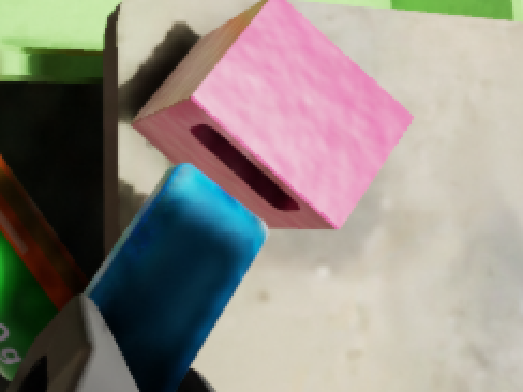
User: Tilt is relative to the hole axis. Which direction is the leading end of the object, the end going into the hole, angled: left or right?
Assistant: left
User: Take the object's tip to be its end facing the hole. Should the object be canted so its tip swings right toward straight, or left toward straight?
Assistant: Right
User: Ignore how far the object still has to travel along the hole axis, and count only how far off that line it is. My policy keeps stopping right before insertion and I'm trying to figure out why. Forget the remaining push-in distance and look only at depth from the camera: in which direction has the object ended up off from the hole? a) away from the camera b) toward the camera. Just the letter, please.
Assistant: b
